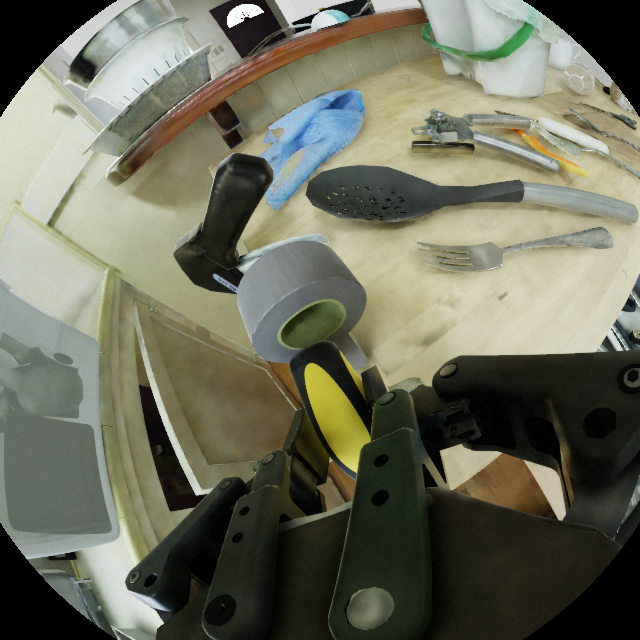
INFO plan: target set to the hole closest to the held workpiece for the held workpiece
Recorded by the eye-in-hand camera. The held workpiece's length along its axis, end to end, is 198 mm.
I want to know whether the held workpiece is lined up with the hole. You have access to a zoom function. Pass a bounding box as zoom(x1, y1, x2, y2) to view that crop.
zoom(210, 270, 450, 510)
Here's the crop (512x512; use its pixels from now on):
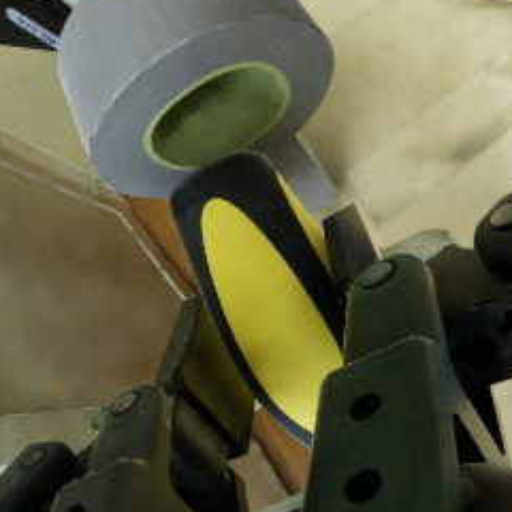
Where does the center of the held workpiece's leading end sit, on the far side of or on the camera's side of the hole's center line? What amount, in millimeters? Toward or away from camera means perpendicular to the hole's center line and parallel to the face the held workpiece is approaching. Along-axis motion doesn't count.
far side, 9.3 mm
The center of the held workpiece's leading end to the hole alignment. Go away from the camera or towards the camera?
towards
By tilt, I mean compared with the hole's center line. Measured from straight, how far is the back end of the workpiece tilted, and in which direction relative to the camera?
15.5°, away from the camera
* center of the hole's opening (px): (220, 120)
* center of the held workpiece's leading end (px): (210, 166)
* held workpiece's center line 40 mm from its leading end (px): (301, 336)
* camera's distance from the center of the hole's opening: 11.1 cm
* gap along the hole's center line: 3.1 mm
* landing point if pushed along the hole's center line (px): (204, 155)
